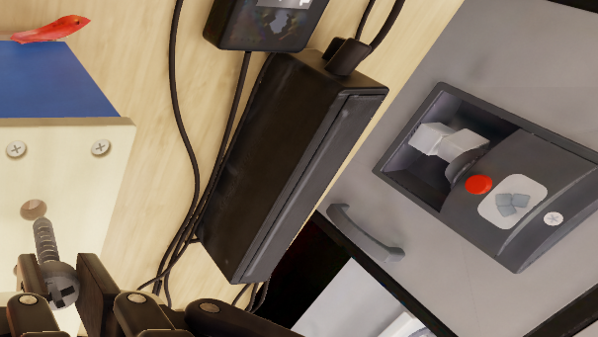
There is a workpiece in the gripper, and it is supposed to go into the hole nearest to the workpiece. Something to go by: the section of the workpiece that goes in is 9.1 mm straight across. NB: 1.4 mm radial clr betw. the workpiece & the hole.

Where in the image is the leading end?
(41,220)
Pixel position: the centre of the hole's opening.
(33,210)
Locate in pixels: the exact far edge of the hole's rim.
(36,219)
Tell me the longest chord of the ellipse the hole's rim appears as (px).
26 px
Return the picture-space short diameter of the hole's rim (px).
19 px
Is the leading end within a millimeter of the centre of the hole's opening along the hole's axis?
no
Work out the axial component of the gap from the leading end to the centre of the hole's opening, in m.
0.007 m
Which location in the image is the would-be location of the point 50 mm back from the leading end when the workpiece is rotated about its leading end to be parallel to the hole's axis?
(70,304)
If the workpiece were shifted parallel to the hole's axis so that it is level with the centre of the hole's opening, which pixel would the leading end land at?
(38,212)
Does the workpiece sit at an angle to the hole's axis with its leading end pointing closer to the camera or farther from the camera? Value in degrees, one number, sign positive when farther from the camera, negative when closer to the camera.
+9
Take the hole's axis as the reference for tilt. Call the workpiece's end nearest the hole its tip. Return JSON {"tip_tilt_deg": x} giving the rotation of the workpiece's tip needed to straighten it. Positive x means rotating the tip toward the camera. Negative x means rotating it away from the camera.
{"tip_tilt_deg": 9}
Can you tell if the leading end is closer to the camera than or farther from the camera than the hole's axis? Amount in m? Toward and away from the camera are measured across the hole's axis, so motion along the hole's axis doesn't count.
farther, 0.002 m
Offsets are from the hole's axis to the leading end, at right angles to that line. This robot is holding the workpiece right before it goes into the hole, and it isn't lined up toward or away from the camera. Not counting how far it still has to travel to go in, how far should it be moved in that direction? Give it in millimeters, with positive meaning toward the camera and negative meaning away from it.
+2 mm
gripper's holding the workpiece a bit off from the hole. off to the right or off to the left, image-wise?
to the right
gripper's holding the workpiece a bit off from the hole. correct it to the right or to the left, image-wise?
to the left
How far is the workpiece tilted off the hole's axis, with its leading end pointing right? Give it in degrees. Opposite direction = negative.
+5
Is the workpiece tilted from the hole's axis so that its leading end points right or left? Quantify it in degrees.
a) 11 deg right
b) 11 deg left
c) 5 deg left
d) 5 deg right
d
